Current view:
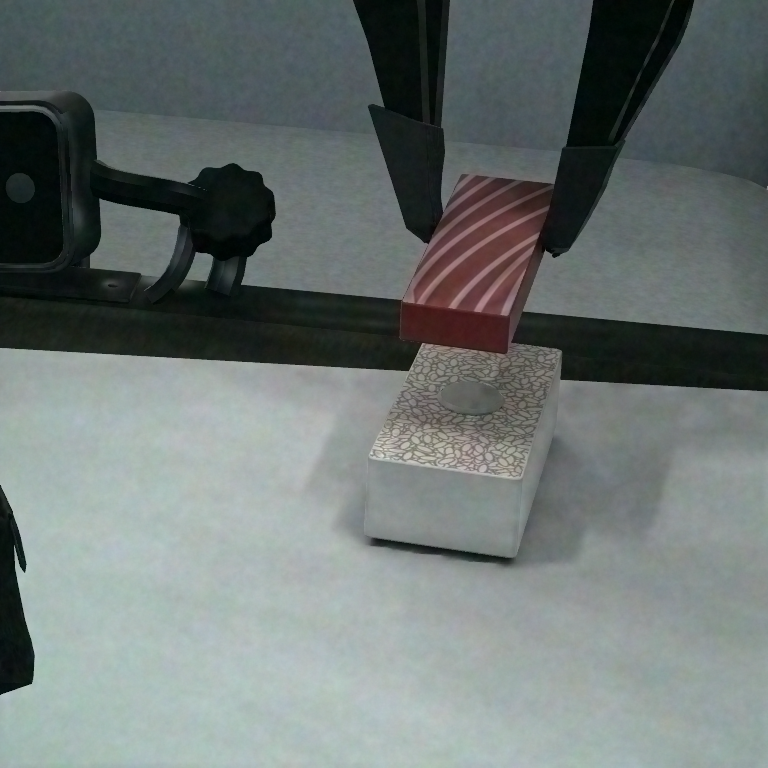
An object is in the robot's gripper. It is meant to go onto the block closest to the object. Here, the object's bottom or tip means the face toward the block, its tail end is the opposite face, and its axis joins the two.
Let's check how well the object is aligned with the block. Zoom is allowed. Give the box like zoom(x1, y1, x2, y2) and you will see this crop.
zoom(340, 130, 640, 430)
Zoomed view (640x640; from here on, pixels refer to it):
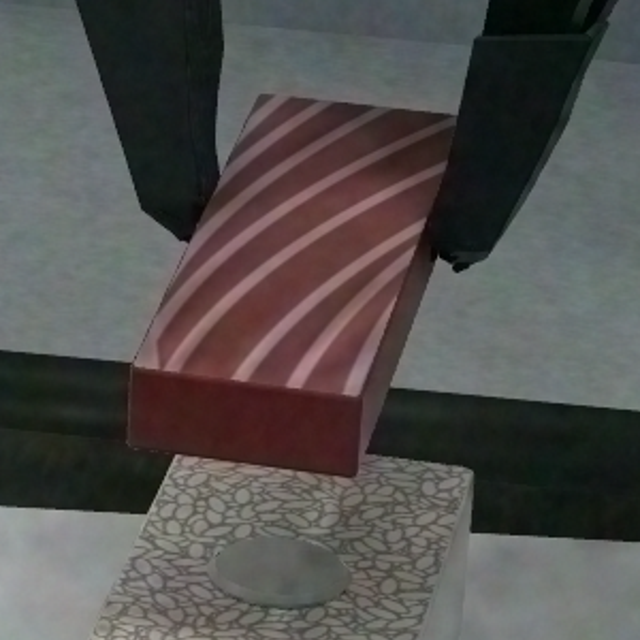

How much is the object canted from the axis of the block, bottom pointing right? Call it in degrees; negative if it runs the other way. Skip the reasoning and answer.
1

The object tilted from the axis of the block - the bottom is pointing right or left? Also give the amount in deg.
Right, 1°

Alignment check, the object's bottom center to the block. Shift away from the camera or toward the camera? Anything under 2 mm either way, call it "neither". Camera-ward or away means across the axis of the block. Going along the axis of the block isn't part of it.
Toward

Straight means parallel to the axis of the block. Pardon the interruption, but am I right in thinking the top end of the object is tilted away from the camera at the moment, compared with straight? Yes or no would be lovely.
No

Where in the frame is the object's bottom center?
[301, 316]

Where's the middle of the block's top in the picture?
[280, 565]

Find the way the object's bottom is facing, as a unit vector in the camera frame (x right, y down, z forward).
[-0.04, 0.89, 0.46]

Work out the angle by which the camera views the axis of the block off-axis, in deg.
64°

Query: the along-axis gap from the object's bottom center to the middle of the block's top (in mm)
25.9 mm

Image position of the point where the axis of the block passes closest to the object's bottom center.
[295, 351]

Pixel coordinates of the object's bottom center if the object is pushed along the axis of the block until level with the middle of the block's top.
[286, 528]
